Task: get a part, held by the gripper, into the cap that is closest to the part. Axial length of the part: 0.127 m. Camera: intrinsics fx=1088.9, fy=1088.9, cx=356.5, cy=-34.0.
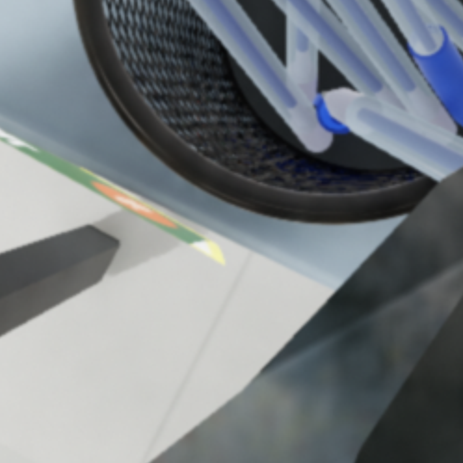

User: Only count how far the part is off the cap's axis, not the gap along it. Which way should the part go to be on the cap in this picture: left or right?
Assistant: right

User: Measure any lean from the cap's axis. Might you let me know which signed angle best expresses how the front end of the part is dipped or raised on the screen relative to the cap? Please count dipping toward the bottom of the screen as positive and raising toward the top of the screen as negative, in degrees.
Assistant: -11°

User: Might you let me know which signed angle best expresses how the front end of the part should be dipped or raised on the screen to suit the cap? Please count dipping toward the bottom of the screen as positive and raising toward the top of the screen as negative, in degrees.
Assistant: +11°

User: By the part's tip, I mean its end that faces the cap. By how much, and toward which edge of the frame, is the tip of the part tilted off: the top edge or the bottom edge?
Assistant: 11° toward the top edge

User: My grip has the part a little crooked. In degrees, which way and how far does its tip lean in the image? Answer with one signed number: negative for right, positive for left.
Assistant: 21°

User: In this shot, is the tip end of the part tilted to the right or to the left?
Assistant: It's tilted to the left.

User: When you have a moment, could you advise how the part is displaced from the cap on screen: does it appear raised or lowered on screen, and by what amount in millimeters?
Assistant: Raised, 3.5 mm

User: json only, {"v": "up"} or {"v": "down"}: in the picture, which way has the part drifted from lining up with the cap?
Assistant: {"v": "up"}

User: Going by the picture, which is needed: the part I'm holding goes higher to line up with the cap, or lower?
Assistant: lower
